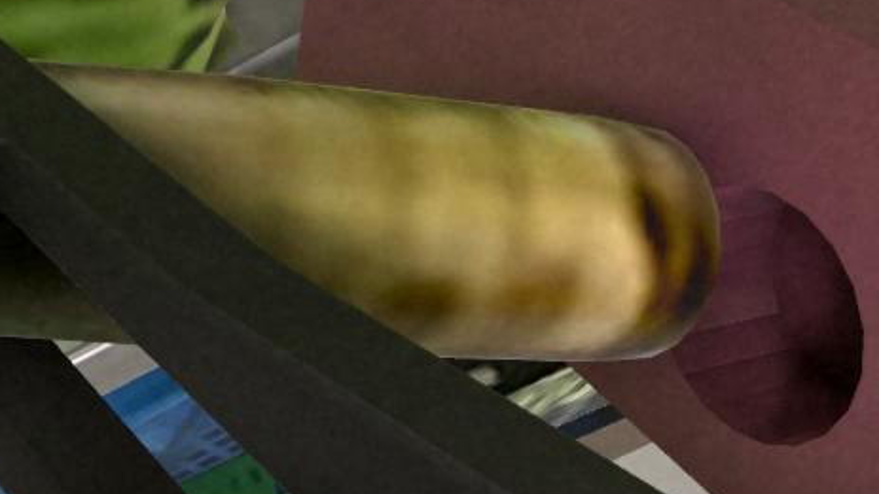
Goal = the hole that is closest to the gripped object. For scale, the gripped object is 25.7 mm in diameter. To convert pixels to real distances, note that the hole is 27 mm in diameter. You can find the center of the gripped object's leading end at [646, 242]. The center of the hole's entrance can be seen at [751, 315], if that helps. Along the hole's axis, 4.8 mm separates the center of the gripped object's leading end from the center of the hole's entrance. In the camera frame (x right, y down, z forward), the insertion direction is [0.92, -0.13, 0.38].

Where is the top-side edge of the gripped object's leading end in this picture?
[634, 136]

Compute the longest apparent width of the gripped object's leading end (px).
218

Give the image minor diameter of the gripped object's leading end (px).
156

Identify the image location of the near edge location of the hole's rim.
[857, 297]

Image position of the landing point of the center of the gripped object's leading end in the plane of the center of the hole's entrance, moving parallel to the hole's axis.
[680, 235]

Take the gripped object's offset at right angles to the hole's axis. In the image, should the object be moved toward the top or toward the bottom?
Bottom

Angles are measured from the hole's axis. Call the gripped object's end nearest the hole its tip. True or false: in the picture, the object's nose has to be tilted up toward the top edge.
True

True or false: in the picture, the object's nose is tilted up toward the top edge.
False

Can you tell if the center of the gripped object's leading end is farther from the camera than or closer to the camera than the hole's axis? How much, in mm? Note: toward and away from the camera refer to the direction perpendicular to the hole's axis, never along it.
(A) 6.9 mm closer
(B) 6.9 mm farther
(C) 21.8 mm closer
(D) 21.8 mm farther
B

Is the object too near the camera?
No

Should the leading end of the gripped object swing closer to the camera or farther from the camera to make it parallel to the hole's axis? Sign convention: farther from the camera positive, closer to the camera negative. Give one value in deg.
-4

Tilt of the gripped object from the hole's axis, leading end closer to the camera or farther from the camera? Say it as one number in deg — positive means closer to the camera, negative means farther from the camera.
-4
